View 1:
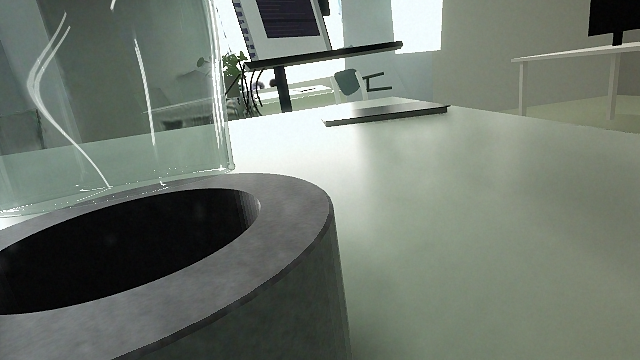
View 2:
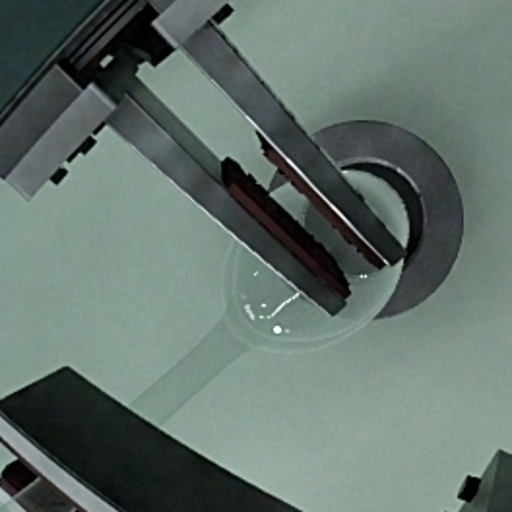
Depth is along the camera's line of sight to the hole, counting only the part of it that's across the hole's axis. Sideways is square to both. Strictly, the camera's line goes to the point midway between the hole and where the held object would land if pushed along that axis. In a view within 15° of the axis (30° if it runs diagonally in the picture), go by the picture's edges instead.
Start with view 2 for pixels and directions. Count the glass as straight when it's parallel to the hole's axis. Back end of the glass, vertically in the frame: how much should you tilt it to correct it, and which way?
12°, up
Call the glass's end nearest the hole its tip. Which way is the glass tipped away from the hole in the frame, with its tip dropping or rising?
rising
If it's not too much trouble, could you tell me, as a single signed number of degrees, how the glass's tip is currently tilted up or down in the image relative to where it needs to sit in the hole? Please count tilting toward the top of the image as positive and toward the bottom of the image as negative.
+12°
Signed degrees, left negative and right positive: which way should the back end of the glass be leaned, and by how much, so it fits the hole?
+10°
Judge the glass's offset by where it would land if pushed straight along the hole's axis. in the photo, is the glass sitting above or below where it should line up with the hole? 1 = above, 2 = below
2
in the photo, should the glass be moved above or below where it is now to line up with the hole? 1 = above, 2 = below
1
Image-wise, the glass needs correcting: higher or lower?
Higher
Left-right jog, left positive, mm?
-3.0 mm
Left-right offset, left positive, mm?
3.0 mm
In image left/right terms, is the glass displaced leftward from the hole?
Yes
